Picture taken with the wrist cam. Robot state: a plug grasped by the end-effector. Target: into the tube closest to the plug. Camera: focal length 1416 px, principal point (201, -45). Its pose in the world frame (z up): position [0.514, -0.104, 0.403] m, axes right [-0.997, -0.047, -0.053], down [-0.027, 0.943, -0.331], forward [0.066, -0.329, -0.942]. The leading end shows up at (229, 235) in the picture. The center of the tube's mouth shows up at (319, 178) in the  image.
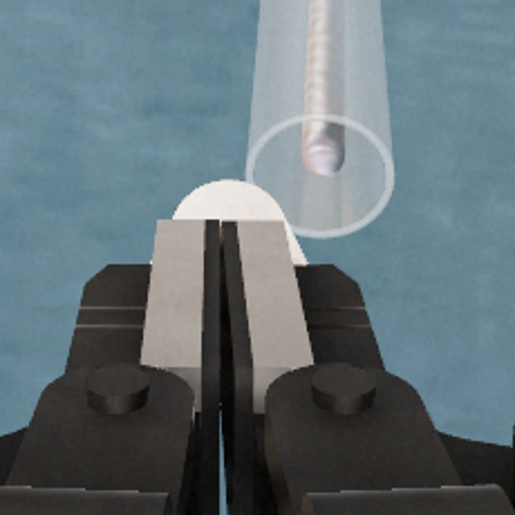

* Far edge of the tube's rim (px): (316, 233)
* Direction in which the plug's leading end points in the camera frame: [0.02, -0.16, 0.99]
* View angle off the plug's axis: 21°
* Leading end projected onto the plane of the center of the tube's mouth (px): (236, 148)
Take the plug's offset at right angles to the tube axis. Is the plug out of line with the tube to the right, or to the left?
left
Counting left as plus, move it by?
-11.9 mm
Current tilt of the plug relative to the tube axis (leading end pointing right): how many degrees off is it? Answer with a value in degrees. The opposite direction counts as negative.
-3
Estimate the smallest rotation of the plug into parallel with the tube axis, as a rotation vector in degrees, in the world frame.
[-16, 2, -2]
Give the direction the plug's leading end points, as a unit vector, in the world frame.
[0.05, -0.48, -0.88]
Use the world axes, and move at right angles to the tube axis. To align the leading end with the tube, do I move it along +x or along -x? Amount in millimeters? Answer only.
11.8 mm -x
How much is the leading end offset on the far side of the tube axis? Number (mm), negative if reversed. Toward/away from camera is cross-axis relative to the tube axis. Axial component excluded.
-4.3
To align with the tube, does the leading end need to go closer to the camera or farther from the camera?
Farther
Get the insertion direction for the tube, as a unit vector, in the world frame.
[0.00, -0.70, -0.72]
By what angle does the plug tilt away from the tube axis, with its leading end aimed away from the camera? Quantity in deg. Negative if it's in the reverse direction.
+16
